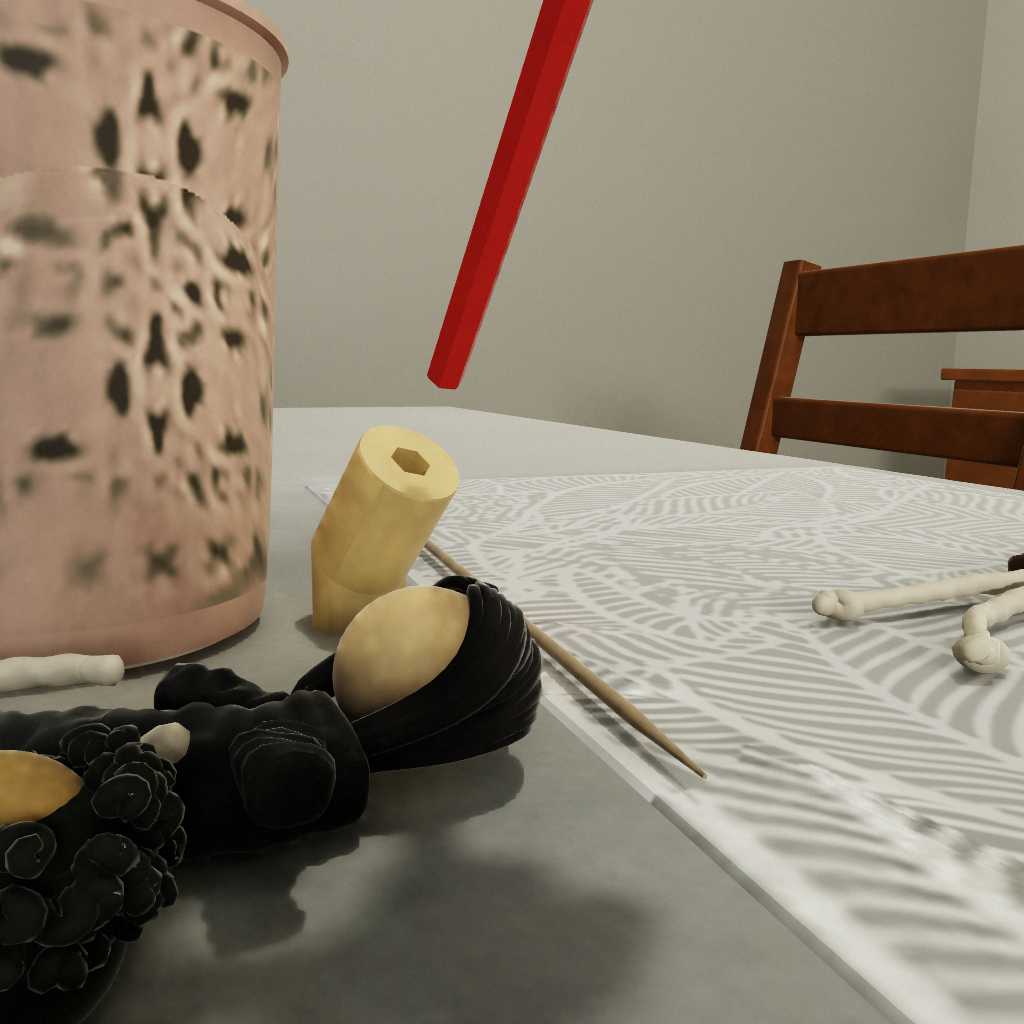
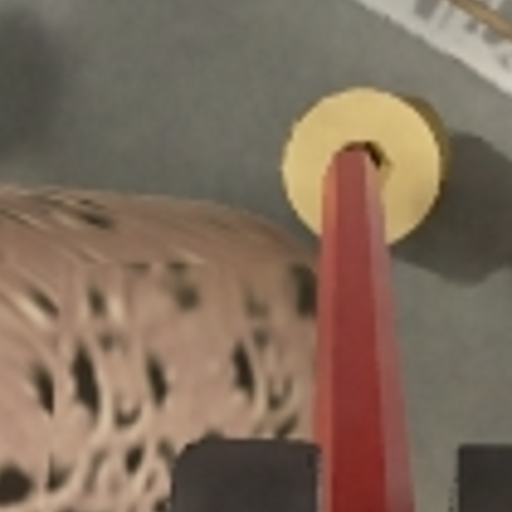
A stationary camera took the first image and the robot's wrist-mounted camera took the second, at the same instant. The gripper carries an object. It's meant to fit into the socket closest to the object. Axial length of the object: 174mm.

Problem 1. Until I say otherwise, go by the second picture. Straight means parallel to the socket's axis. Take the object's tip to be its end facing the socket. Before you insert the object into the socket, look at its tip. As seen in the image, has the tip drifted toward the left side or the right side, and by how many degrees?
The right side, 2 degrees

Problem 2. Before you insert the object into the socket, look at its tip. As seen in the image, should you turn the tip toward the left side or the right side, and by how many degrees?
The left side, 2 degrees

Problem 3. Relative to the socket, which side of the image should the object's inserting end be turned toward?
Left

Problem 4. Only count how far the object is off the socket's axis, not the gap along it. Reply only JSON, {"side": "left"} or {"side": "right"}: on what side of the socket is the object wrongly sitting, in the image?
{"side": "left"}

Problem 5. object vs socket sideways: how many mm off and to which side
2.4 mm, left

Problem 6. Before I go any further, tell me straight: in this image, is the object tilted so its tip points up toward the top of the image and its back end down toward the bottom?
Yes

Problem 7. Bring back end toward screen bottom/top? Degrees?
Toward screen top, 10°

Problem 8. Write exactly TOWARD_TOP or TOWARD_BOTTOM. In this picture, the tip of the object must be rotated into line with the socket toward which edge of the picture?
TOWARD_BOTTOM
